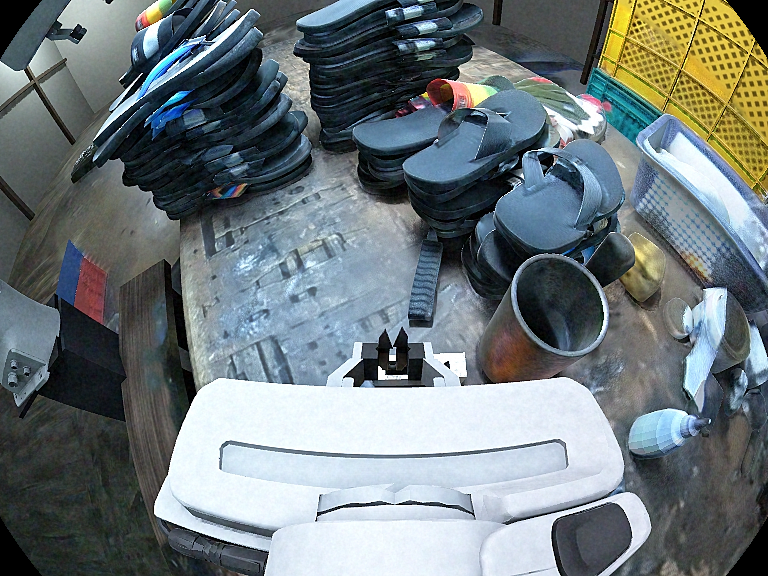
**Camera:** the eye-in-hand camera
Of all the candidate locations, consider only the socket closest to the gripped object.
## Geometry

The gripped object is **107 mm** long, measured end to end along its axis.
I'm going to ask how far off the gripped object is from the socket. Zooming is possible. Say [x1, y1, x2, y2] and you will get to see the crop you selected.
[330, 310, 430, 410]
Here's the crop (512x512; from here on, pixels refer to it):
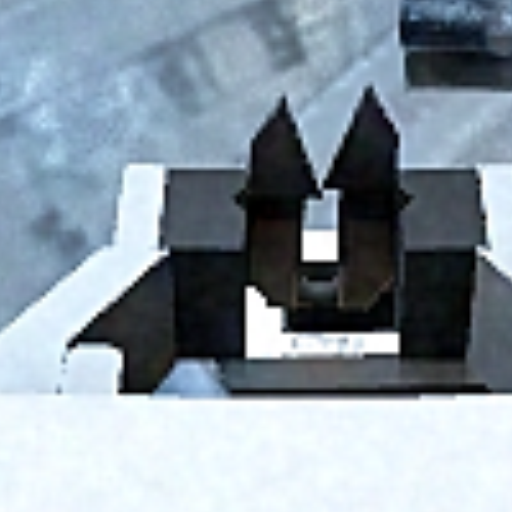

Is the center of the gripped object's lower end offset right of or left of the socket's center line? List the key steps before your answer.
Leading end at [317, 296], socket at [353, 295]
Gap along the axis ≈ 7.4 mm
Pushed straight in, it lands at [319, 307]
Its miss has a component of 34.4 px left
Scale that way ≈ 6.04 px/mm
Offset = 34.4 / 6.04 = 5.7 mm
Answer: Left

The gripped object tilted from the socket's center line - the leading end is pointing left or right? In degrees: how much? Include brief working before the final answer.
Leading end at [317, 296]
50 mm back along its center line: [320, 226]
If it were straight, that would be at [300, 204]
The difference has a component of 20.2 px right
At about 7.63 px/mm, that's 20.2 / 7.63 = 2.6 mm
Its top leans asin(2.6 / 50) = 3° that way, so its leading end points left
Answer: Left, 3 degrees

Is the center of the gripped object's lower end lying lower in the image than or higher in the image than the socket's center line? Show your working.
Leading end at [317, 296], socket at [353, 295]
Gap along the axis ≈ 7.4 mm
Pushed straight in, it lands at [319, 307]
Its miss has a component of 11.3 px down in the image
Scale that way ≈ 5.8 px/mm
Offset = 11.3 / 5.8 = 1.9 mm
Answer: Lower

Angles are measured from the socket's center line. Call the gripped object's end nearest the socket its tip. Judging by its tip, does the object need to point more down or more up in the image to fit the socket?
down

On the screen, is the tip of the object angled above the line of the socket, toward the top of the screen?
Yes
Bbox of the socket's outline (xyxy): [284, 258, 423, 331]
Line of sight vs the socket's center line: 14 degrees
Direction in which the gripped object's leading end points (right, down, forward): [0.02, 0.43, 0.90]
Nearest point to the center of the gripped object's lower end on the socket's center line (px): [352, 284]
